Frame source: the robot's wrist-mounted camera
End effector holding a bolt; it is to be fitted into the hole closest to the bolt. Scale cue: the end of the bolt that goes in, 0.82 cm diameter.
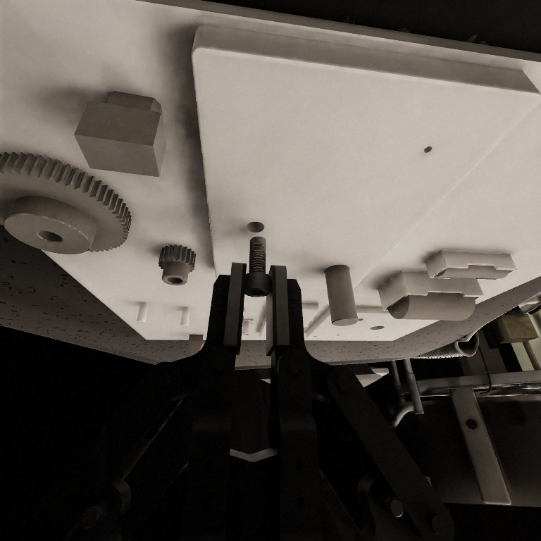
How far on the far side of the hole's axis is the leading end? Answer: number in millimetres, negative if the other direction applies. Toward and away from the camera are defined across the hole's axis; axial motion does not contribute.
3.1
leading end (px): [258, 240]
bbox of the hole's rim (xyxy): [246, 222, 264, 232]
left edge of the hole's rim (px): [246, 227]
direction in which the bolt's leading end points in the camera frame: [0.00, -0.91, 0.41]
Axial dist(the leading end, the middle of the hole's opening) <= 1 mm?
no
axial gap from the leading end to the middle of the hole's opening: 5.7 mm
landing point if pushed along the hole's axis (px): [258, 231]
